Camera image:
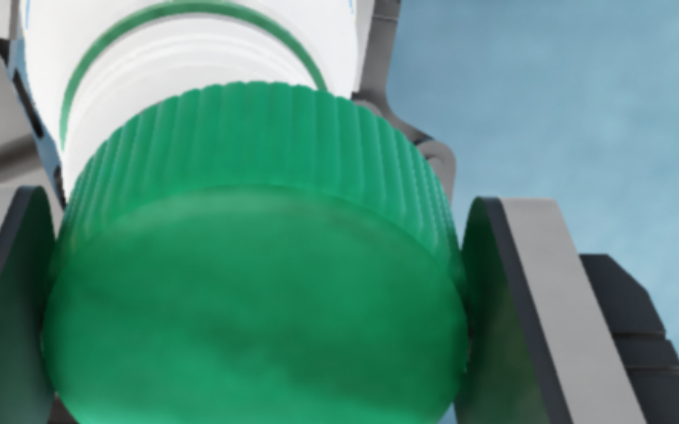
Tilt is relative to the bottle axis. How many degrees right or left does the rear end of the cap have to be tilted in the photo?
6° right.
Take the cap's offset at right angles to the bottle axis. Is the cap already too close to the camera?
Yes
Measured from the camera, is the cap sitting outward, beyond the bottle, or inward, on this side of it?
Inward
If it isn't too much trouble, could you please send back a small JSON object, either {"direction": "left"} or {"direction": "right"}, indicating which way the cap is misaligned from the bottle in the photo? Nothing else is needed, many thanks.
{"direction": "right"}
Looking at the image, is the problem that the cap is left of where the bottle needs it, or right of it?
It's right of it.
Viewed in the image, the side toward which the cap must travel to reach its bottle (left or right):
Left
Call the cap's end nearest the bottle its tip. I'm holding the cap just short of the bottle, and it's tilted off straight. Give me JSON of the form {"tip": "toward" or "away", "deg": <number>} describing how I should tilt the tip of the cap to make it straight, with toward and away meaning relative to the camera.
{"tip": "away", "deg": 3}
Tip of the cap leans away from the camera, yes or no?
No
